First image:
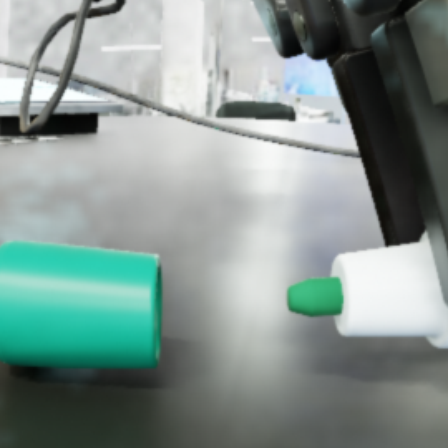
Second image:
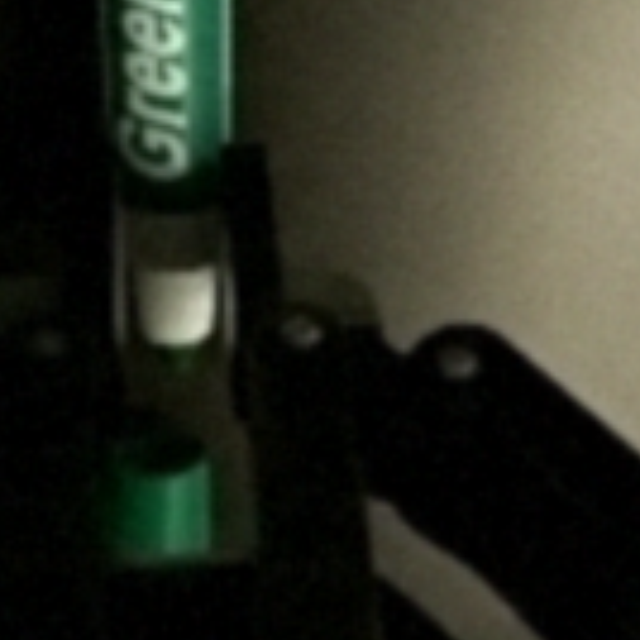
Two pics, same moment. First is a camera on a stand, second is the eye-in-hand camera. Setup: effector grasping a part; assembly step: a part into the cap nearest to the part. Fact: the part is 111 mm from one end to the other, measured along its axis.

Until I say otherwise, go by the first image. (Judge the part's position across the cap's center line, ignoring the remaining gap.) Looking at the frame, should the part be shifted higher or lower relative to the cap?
Lower
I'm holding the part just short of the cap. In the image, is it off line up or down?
up
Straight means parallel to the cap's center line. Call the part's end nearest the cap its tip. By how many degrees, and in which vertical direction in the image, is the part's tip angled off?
4.7° down
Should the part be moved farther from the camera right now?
Yes
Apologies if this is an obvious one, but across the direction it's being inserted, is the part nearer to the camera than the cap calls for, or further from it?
nearer
